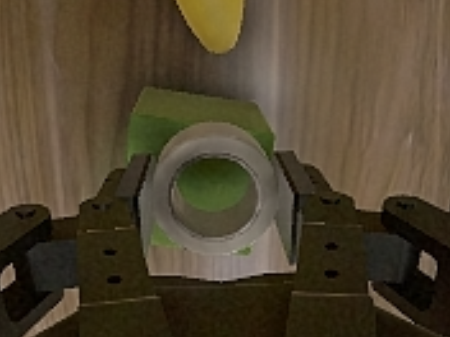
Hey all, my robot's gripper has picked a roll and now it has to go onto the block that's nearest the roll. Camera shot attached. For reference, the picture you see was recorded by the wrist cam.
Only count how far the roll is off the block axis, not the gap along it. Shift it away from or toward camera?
Away
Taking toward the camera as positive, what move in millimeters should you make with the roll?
-10.9 mm
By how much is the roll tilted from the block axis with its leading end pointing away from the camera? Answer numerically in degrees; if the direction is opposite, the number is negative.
6
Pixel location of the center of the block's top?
[193, 191]
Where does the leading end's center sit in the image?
[212, 176]
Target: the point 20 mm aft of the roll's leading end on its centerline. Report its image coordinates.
[214, 195]
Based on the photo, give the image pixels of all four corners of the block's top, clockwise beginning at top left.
[130, 113], [277, 135], [250, 257], [116, 240]
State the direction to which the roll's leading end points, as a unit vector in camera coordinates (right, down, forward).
[-0.04, -0.05, 1.00]
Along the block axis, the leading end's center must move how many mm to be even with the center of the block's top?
11.9 mm
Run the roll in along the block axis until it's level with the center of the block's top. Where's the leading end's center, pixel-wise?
[211, 164]
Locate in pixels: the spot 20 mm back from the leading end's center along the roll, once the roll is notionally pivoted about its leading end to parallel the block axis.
[215, 201]
